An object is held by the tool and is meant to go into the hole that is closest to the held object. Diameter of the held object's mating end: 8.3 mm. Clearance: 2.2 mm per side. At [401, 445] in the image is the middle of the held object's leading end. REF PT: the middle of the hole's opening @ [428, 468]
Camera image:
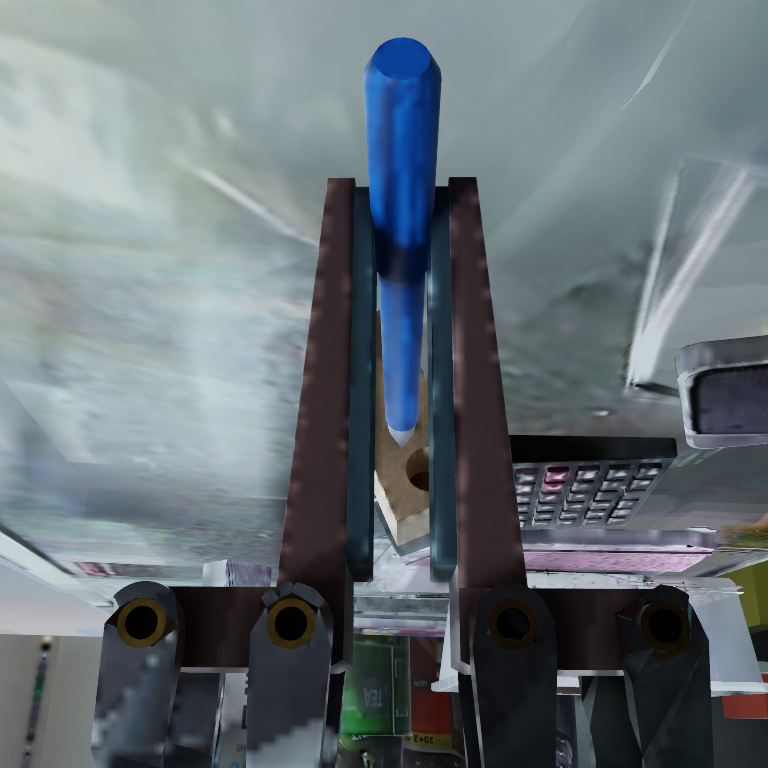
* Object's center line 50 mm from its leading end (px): [401, 369]
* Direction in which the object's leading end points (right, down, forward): [0.02, 0.41, 0.91]
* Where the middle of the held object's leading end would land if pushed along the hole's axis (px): [401, 452]
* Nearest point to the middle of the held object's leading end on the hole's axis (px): [429, 462]
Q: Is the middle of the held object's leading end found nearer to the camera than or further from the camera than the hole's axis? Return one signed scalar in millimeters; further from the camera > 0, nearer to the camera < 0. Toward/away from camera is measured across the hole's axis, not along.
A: 4
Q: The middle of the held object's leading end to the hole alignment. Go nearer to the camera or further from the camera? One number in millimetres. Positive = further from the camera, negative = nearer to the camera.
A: -4
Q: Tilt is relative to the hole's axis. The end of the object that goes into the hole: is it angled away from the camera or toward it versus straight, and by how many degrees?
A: Toward the camera, 2°
